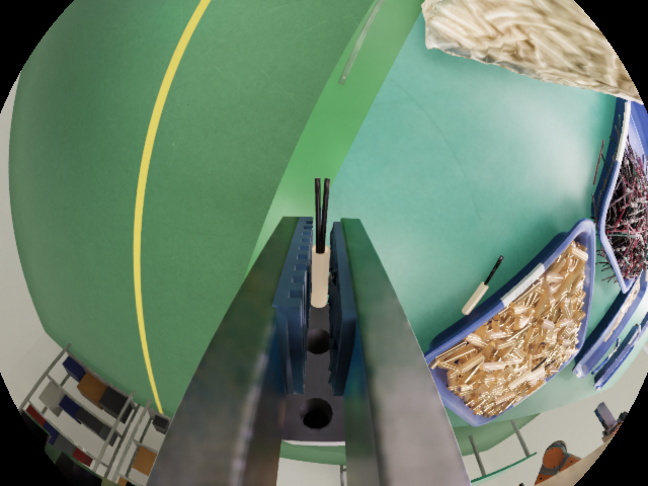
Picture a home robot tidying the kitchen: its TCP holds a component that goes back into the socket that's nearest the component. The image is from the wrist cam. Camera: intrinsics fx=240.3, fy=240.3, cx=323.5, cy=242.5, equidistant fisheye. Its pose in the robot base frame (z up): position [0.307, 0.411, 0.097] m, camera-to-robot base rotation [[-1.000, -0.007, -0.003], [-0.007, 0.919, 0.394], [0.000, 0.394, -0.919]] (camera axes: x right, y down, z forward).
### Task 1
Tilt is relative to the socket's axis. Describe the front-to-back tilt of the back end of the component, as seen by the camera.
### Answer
Leaning away from the camera
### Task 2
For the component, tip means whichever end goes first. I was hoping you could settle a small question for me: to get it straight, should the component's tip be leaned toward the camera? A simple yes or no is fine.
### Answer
No
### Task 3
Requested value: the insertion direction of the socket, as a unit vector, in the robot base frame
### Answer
[0.02, 0.96, -0.29]
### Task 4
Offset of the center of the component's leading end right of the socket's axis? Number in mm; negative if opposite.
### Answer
0.0
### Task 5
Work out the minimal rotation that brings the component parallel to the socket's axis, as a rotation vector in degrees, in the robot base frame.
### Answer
[-7, 0, 0]
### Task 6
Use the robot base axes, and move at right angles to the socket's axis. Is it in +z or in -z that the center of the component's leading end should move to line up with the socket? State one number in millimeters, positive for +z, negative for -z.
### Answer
+4.2
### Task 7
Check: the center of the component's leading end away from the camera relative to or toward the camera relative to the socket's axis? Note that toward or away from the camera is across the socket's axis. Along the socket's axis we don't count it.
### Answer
away
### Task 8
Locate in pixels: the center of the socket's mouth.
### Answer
[317, 341]
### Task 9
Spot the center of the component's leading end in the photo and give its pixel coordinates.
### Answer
[318, 303]
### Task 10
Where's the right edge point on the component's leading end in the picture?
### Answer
[326, 304]
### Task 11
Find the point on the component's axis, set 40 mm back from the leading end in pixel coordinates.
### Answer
[321, 192]
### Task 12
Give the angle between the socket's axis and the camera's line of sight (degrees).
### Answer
26.5°
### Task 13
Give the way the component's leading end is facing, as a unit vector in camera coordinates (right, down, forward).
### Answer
[-0.03, 0.84, 0.54]
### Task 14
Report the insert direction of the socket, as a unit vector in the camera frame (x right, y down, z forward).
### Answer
[-0.03, 0.77, 0.64]
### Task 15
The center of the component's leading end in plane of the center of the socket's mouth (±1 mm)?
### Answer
no
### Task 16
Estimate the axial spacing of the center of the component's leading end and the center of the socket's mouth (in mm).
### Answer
20.1 mm
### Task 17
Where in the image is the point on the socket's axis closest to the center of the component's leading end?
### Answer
[318, 314]
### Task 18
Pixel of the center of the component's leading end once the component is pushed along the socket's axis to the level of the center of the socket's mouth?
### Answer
[318, 331]
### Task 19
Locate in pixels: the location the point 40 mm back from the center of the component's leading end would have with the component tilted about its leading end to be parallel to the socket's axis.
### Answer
[320, 201]
